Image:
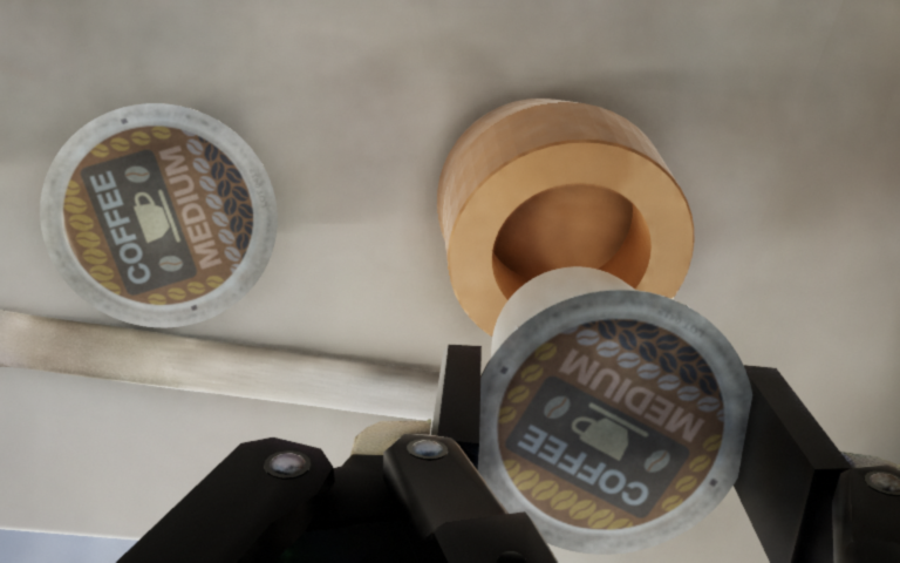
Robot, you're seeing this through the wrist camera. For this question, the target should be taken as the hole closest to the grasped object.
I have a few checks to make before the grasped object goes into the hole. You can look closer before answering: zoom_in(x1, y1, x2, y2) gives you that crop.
zoom_in(270, 63, 770, 563)
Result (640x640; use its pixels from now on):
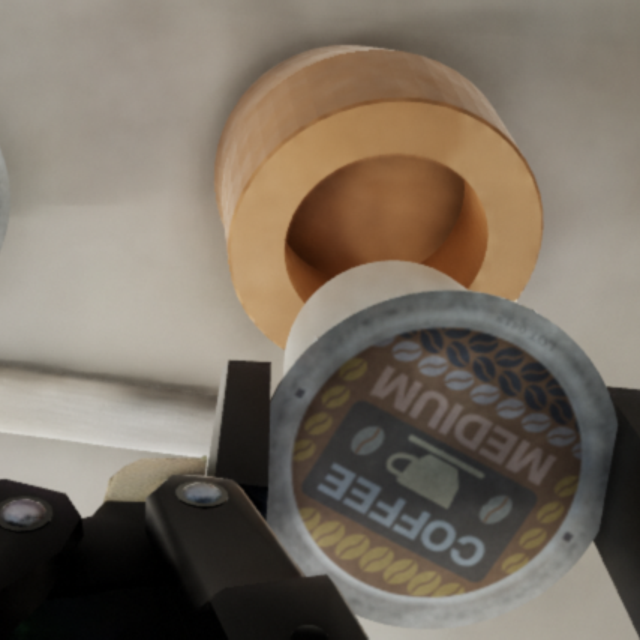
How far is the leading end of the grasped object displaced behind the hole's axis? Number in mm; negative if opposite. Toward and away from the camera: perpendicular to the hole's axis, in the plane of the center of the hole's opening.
0.6
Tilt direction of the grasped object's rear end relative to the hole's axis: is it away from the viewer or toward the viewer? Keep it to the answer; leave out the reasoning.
Toward
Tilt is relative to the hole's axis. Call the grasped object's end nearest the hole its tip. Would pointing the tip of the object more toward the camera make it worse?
No
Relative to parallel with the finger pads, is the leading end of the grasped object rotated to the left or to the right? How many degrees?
Left, 3 degrees
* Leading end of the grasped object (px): (387, 359)
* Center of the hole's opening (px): (386, 247)
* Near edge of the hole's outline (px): (359, 159)
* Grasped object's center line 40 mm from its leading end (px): (431, 452)
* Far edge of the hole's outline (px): (410, 327)
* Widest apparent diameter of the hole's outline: 207 px
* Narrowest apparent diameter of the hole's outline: 174 px
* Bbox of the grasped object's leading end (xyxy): [283, 258, 490, 456]
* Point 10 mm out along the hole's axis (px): (395, 272)
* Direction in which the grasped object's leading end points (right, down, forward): [-0.02, -0.26, 0.97]
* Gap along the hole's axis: 35.1 mm
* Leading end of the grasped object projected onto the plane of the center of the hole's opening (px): (358, 258)
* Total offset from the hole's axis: 6.1 mm
